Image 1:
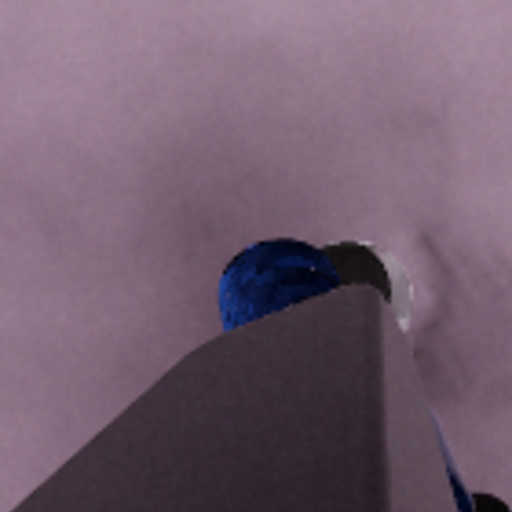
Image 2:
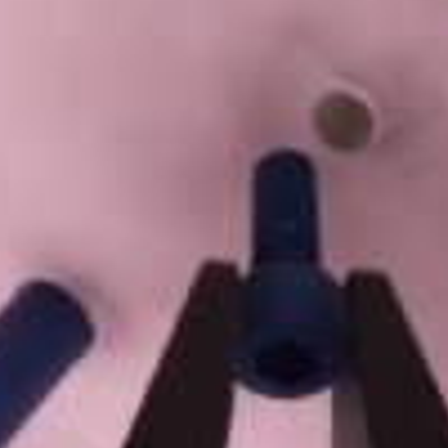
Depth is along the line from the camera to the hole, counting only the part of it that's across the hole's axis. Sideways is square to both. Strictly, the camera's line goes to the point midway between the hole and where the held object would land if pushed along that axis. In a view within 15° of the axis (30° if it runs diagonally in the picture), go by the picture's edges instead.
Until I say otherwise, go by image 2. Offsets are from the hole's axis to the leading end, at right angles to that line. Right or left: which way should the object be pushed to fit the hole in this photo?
It should be pushed to the right.
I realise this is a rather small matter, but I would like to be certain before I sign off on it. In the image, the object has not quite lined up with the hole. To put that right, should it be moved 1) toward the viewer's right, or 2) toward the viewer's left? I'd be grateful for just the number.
1
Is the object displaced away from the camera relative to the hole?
Yes
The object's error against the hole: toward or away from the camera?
Away
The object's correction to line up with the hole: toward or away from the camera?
Toward
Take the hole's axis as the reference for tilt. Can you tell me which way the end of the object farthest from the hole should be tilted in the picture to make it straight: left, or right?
Left
